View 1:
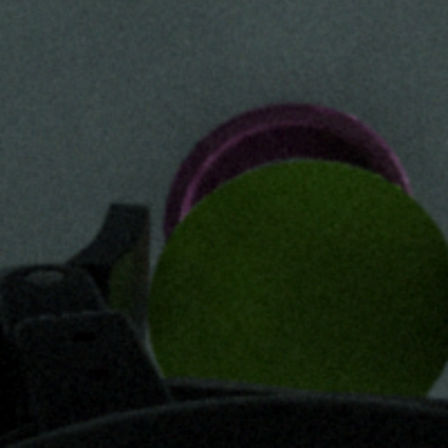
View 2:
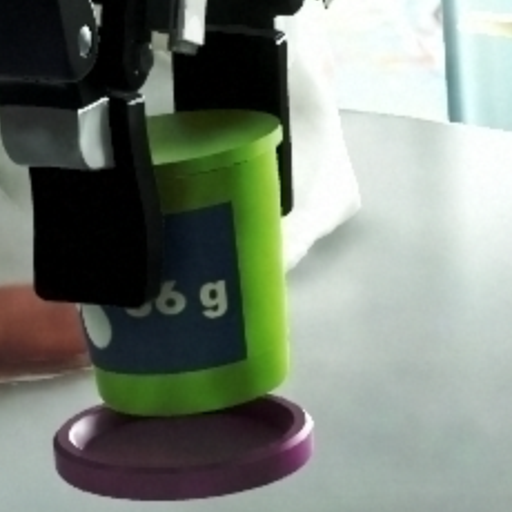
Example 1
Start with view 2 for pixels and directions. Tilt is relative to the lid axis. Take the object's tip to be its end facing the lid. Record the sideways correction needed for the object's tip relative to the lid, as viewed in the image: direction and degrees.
Left, 4°
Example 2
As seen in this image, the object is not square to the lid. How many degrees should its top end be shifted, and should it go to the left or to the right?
4 degrees, to the right
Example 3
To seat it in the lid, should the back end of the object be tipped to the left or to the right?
right
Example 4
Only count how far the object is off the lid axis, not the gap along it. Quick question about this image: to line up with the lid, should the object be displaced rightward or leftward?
It should be displaced leftward.
